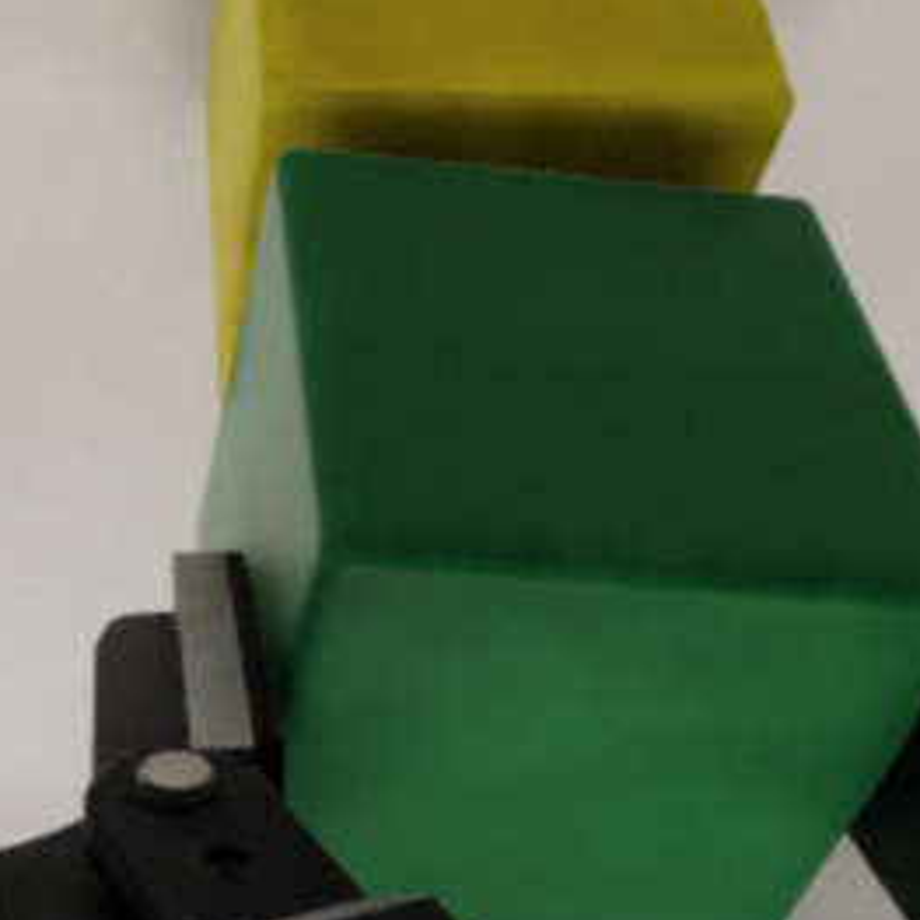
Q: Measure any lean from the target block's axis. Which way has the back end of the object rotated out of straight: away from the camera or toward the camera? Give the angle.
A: Toward the camera, 10.0°
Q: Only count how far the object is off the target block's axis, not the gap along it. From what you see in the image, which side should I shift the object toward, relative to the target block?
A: The right
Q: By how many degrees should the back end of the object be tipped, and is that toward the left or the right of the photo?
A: 2.8°, toward the left.
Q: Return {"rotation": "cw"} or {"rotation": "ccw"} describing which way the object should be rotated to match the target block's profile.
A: {"rotation": "ccw"}
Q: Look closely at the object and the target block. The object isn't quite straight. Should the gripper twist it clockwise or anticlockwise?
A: anticlockwise
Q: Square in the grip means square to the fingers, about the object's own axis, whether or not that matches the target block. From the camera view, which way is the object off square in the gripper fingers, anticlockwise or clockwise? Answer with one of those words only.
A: clockwise
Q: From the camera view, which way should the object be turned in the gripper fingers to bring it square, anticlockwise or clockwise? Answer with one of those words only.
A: anticlockwise
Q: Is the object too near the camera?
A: No
